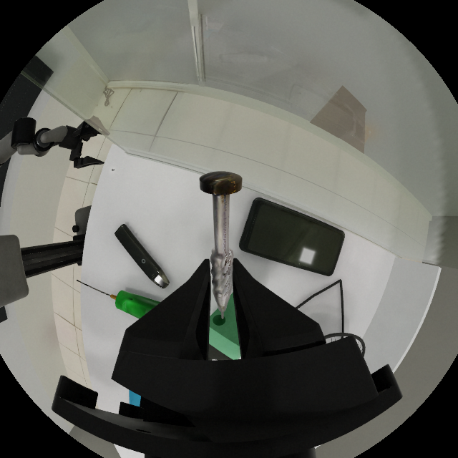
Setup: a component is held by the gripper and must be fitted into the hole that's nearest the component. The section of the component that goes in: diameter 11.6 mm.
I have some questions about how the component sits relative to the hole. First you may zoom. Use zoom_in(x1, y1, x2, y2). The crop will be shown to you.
zoom_in(180, 270, 280, 370)
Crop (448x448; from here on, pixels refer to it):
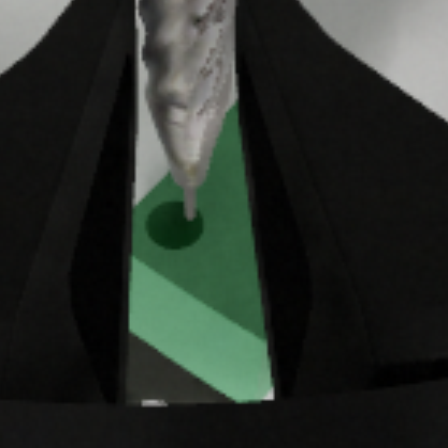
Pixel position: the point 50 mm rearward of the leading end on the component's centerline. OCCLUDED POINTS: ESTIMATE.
(186, 75)
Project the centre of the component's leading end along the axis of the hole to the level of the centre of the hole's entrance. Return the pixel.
(191, 242)
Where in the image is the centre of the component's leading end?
(190, 215)
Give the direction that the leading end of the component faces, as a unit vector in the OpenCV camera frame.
[-0.02, 0.82, 0.58]
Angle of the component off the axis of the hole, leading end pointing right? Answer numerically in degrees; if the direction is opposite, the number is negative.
0
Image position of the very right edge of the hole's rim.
(204, 223)
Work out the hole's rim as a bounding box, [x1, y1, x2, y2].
[145, 200, 204, 249]
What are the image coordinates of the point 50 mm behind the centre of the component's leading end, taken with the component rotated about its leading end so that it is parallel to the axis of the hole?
(183, 59)
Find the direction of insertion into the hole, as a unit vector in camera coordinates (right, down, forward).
[0.00, 0.85, 0.52]
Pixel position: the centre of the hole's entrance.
(174, 224)
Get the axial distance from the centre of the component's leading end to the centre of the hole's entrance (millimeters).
12.1 mm
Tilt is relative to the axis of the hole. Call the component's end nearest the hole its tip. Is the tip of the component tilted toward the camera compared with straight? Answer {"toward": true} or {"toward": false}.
{"toward": false}
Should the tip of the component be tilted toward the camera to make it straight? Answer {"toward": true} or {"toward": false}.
{"toward": true}
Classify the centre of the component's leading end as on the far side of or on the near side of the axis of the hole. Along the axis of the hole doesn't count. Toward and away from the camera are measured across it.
Near side
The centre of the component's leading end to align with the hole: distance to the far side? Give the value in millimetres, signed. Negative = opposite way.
4.7
